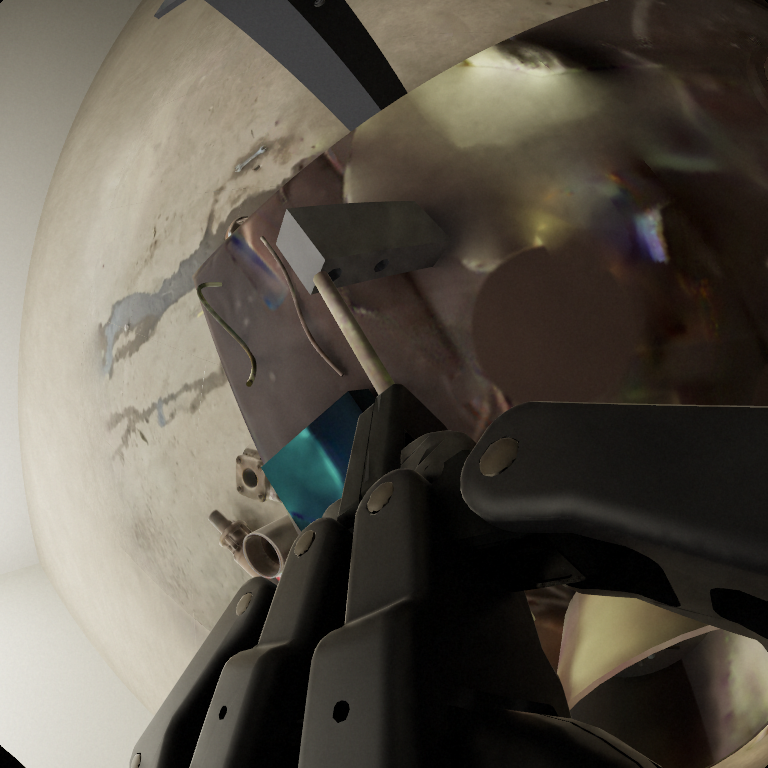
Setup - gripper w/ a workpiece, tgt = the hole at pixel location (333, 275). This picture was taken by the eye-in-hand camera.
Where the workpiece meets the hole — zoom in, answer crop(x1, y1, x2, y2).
crop(250, 220, 390, 360)
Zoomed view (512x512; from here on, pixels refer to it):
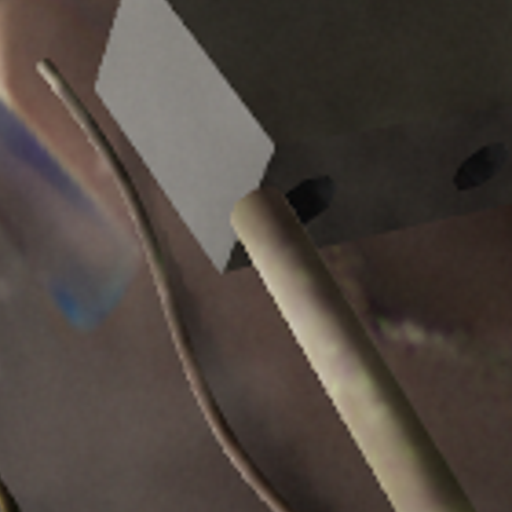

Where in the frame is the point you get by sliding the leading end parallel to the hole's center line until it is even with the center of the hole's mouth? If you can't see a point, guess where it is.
(229, 169)

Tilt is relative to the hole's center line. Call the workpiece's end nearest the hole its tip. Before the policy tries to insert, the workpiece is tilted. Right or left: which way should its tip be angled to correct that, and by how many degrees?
Left, 3 degrees

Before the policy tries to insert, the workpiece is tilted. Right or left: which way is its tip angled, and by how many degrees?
Right, 3 degrees

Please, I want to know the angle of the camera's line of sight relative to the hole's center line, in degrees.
60°

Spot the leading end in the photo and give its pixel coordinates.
(258, 209)

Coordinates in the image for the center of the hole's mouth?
(304, 203)

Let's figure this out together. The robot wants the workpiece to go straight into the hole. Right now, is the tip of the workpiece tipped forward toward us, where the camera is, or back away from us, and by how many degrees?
Back away from us, 10 degrees.

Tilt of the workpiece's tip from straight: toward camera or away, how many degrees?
Away, 10°

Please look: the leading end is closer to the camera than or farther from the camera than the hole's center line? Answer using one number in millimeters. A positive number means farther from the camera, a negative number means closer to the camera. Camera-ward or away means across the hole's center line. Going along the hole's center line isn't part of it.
-13

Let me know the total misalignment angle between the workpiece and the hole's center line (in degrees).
11°
